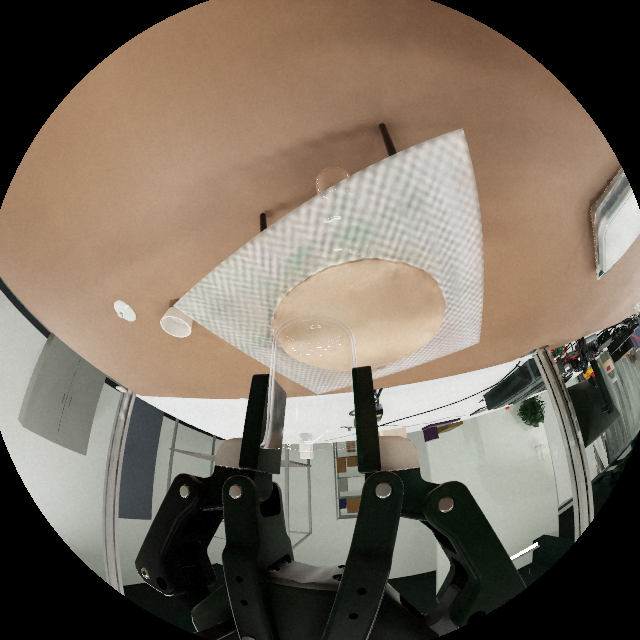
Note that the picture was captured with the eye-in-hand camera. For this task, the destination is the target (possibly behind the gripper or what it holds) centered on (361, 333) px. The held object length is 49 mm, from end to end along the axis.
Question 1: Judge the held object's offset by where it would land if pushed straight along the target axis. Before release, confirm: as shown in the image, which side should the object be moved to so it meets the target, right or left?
Right

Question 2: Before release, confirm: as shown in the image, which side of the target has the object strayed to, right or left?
Left

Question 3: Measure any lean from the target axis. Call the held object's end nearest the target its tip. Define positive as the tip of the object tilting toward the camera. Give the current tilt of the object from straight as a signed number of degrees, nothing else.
6

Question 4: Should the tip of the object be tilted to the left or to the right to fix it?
The tip should be tilted to the left.

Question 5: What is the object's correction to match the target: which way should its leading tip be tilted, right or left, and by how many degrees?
Left, 2 degrees

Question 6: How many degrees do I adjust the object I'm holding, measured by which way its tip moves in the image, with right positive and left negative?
-2°

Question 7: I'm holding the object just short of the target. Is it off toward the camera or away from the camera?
It's off toward the camera.

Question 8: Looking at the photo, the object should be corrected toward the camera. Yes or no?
No
